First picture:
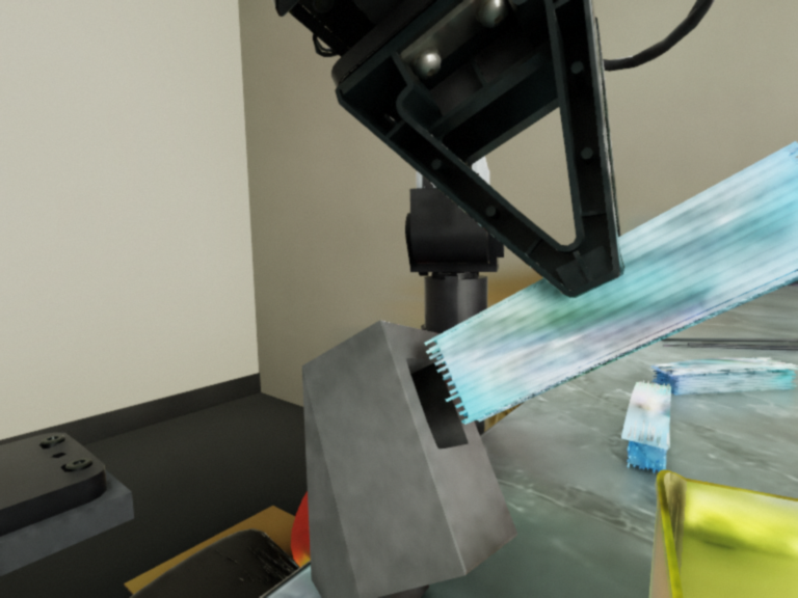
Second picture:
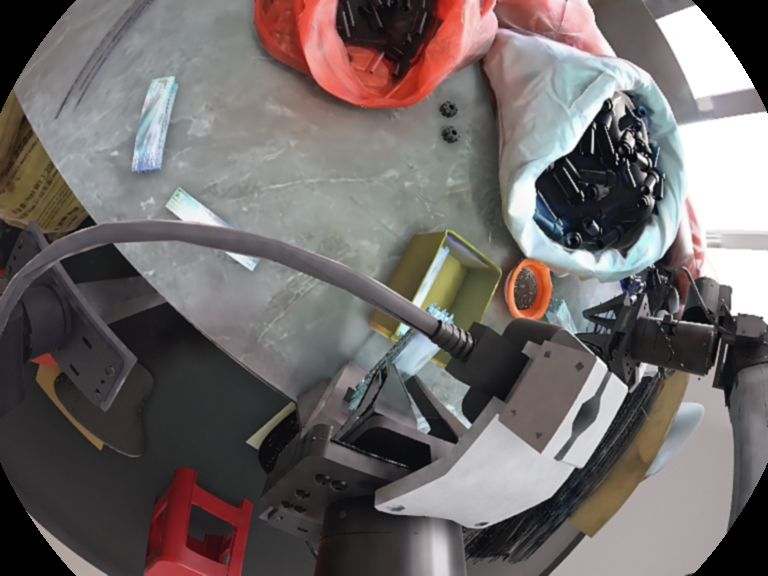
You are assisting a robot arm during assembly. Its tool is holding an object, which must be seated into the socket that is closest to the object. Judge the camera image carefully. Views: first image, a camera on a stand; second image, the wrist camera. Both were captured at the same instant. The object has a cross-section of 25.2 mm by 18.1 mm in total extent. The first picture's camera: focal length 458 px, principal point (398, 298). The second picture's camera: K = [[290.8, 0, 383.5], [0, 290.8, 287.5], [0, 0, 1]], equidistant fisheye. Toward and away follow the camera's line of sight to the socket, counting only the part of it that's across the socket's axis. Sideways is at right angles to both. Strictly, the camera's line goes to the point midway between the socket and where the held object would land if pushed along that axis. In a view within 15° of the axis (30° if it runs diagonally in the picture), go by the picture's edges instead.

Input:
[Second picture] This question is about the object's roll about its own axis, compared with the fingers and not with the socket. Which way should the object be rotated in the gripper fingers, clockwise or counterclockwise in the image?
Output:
Counterclockwise
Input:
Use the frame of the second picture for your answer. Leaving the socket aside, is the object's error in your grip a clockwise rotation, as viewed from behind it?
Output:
Yes
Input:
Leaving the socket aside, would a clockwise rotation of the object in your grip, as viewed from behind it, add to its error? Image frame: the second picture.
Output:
Yes
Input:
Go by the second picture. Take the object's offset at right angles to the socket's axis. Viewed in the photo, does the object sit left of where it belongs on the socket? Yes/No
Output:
No
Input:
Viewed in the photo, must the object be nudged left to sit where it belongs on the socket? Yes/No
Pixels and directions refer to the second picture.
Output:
Yes
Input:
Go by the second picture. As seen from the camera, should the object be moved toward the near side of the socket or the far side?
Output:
far
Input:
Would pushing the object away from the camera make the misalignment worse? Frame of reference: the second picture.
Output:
No
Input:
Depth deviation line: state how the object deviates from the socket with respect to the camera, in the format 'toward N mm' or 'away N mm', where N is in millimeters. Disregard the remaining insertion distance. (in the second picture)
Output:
toward 2.1 mm
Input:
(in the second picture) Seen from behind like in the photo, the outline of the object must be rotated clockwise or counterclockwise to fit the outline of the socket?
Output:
clockwise
